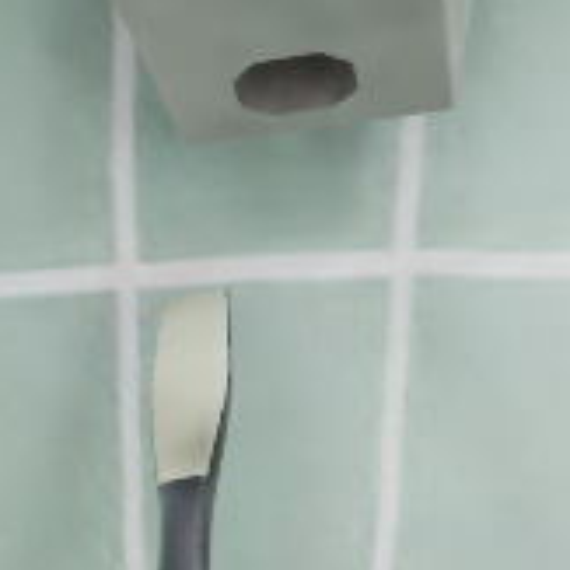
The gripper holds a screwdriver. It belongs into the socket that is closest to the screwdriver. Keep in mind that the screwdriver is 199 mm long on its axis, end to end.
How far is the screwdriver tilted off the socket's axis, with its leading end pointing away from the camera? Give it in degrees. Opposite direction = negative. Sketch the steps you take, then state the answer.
If it were straight, the screwdriver would be seen about 64° from end-on
It's seen about 43° from end-on
Its rear end leans 64 - 43 = 21° towards the camera, so its leading end points away from the camera
Final answer: 21

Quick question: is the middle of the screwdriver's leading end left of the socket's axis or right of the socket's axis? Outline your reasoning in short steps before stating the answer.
Leading end at [194, 298], socket at [294, 85]
Gap along the axis ≈ 20.7 mm
Pushed straight in, it lands at [217, 104]
Its miss has a component of 74.6 px left
Scale that way ≈ 9.08 px/mm
Offset = 74.6 / 9.08 = 8.2 mm
Final answer: left

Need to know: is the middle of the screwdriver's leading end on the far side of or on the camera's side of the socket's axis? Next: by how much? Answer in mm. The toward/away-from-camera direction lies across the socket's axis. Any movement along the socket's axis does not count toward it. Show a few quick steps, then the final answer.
Leading end at [194, 298], socket at [294, 85]
Gap along the axis ≈ 20.7 mm
Pushed straight in, it lands at [217, 104]
Its miss has a component of 26.9 px away from the camera
Scale that way ≈ 6.49 px/mm
Offset = 26.9 / 6.49 = 4.1 mm
Final answer: far side, 4.1 mm

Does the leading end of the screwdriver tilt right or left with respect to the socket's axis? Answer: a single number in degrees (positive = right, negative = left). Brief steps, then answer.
Leading end at [194, 298]
30 mm back along its center line: [185, 524]
If it were straight, that would be at [163, 567]
The difference has a component of 19.0 px right
At about 8.91 px/mm, that's 19.0 / 8.91 = 2.1 mm
Its rear end leans asin(2.1 / 30) = 4° that way, so its leading end points left
Final answer: -4

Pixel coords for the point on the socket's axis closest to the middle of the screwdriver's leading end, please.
[270, 287]
